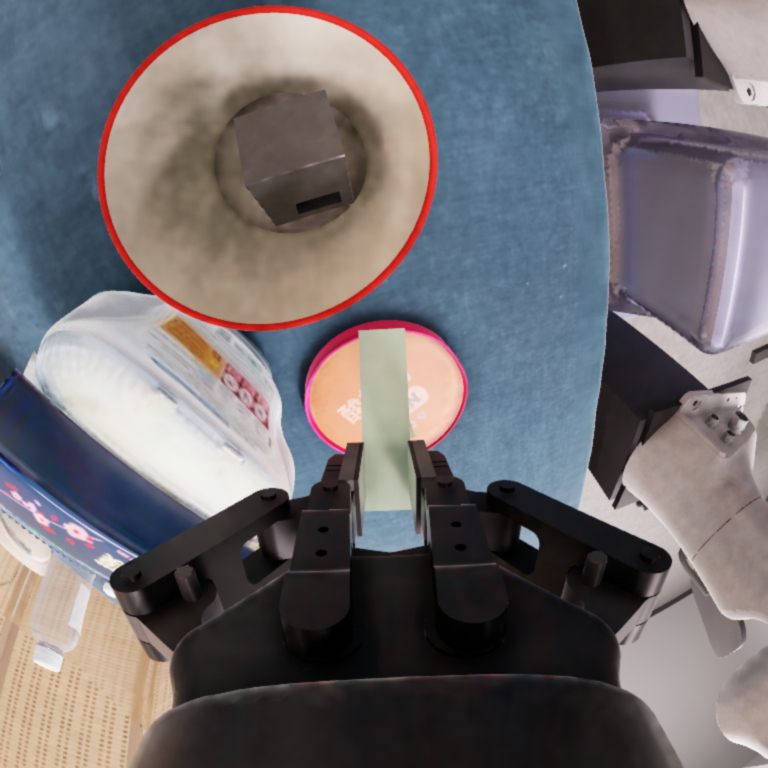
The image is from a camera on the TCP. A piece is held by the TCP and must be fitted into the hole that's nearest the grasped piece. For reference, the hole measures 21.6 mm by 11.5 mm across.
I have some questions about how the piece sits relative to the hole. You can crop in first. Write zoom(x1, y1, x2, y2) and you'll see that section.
zoom(100, 90, 560, 550)
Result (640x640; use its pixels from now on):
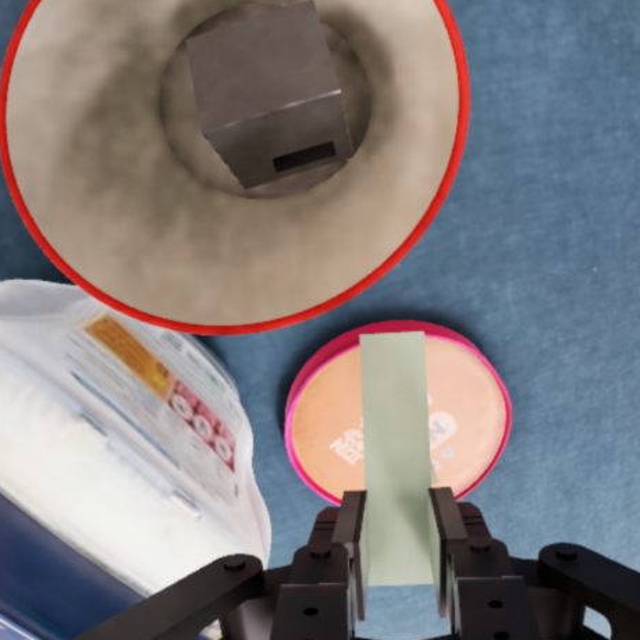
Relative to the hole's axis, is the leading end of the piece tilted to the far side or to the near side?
Far side
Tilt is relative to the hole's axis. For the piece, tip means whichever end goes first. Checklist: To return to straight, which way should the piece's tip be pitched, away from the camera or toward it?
The tip should be pitched 7° toward the camera.
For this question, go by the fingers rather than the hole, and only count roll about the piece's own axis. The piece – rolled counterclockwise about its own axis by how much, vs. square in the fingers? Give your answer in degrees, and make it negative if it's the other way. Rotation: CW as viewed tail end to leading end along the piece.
2
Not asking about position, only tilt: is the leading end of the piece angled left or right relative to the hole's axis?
Right
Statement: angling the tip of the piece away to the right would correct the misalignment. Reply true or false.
false
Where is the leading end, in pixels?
(392, 335)
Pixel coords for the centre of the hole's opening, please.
(303, 157)
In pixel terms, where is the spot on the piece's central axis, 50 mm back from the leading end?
(399, 500)
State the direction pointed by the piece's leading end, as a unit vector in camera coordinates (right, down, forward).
[-0.04, -1.00, 0.09]
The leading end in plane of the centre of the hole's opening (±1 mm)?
No
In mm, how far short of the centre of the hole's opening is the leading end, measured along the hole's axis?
66 mm
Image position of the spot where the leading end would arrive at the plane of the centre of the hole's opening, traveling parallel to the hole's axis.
(339, 146)
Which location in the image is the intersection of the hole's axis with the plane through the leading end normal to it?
(353, 346)
